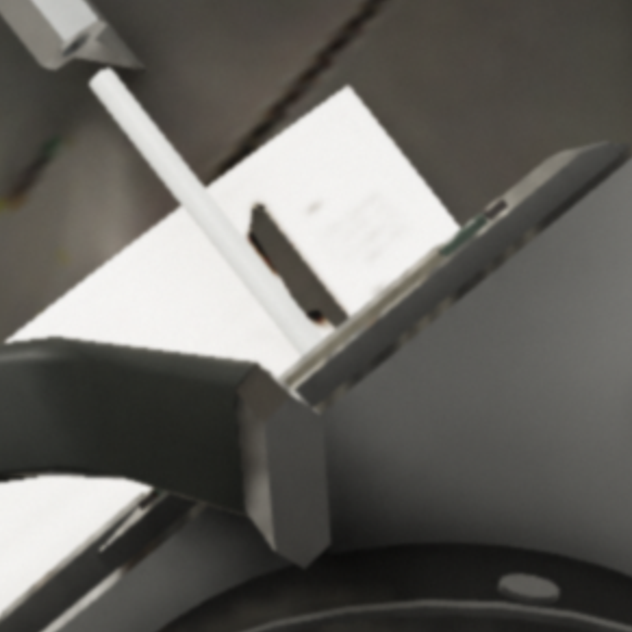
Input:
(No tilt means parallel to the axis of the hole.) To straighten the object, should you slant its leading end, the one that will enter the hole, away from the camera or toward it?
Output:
toward
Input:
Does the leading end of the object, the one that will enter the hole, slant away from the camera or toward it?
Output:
away
